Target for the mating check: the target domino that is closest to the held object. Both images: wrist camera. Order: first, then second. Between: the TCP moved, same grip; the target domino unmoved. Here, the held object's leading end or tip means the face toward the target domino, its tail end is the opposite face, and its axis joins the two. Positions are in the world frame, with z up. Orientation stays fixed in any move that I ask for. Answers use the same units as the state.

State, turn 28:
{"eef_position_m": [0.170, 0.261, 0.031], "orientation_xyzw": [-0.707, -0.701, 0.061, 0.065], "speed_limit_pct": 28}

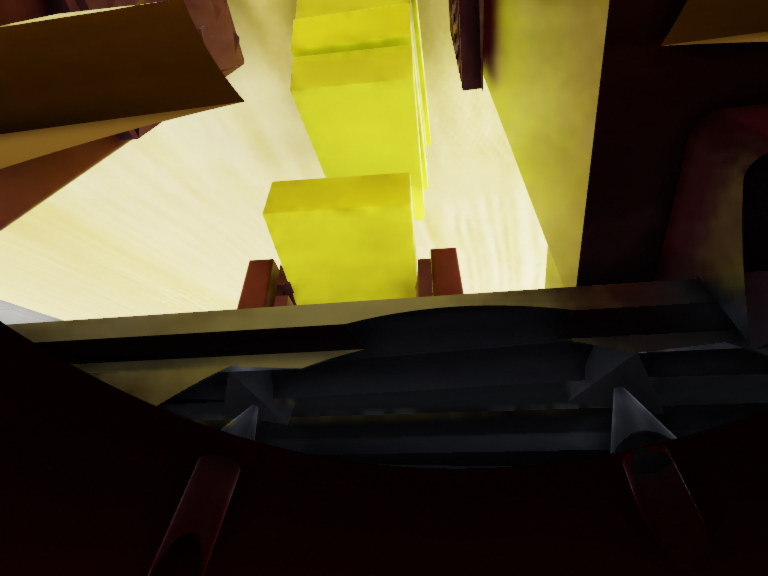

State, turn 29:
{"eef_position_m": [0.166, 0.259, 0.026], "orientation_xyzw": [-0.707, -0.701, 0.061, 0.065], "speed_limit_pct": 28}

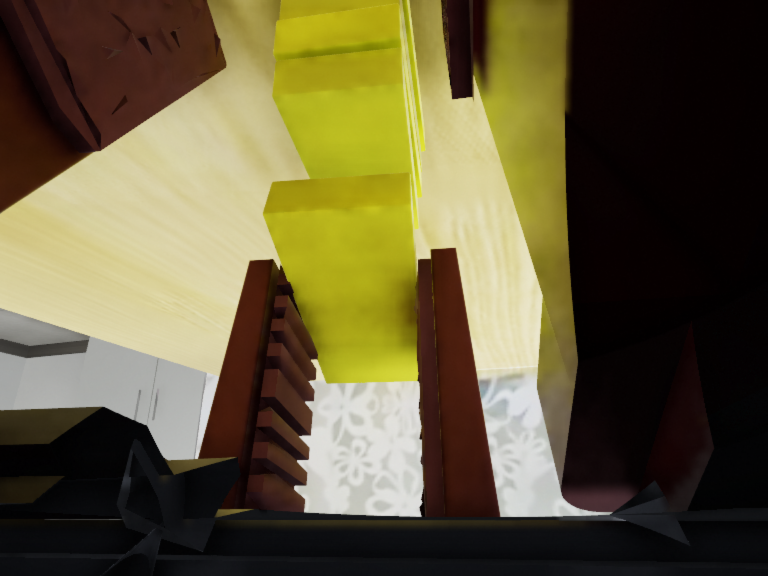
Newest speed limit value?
28%
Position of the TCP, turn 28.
[0.170, 0.261, 0.031]
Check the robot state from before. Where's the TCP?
[0.166, 0.259, 0.026]
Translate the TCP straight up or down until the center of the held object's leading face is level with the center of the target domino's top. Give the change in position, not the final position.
[0.000, 0.000, -0.022]
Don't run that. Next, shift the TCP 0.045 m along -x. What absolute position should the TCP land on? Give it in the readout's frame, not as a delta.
[0.121, 0.259, 0.026]
